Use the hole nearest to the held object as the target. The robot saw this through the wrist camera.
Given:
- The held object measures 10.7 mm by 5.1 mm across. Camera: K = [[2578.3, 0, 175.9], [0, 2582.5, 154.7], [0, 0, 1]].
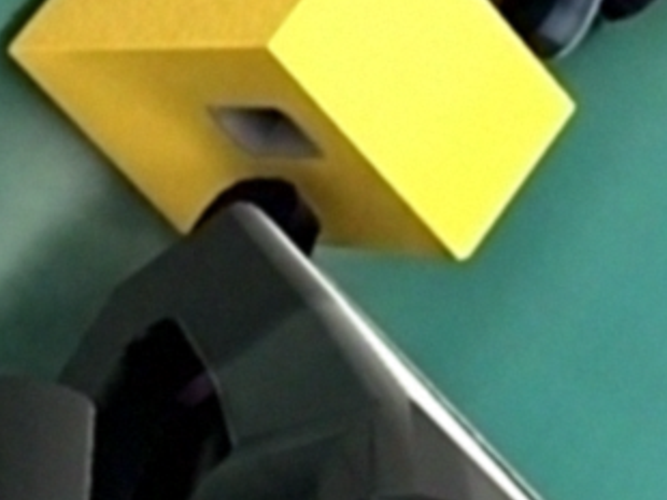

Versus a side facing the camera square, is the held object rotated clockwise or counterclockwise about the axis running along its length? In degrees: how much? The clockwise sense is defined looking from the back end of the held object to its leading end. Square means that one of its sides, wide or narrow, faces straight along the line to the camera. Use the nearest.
36° clockwise
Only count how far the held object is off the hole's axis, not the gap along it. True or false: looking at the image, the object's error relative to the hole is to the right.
True
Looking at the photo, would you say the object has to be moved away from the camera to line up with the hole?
No
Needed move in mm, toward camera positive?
4.8 mm
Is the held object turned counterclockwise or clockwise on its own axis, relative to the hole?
clockwise
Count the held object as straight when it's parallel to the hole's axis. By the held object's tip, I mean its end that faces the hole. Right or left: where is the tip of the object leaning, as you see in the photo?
left
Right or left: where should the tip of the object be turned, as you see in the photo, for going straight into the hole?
right
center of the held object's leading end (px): [285, 189]
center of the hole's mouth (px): [264, 131]
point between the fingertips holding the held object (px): [218, 280]
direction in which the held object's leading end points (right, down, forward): [0.53, -0.77, 0.37]
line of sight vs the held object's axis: 68°
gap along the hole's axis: 1.1 mm
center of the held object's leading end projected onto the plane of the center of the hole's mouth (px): [293, 179]
